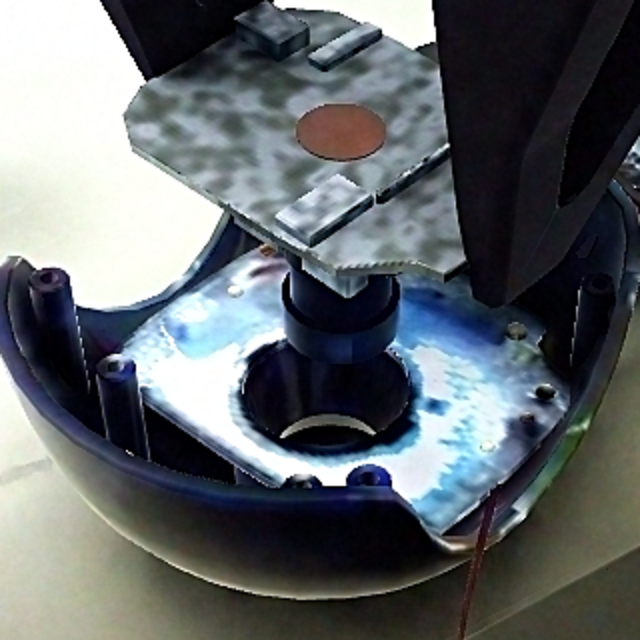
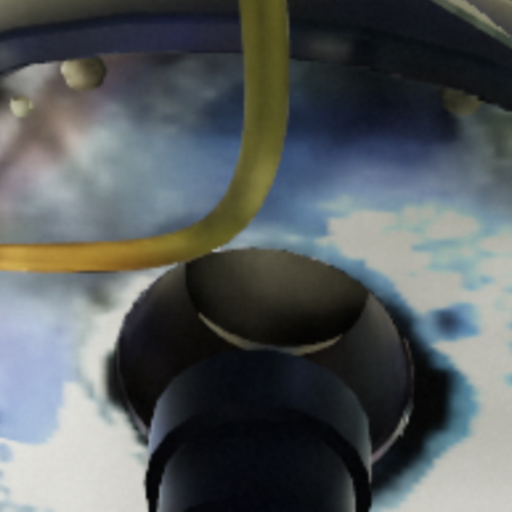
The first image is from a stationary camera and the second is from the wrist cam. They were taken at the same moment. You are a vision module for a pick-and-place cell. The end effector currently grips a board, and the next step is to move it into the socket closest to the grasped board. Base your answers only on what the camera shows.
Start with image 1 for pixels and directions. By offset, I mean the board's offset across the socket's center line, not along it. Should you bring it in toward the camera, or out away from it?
In toward the camera
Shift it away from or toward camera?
Toward
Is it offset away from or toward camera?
Away
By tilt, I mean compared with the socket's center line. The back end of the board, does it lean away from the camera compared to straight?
No
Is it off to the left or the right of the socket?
right
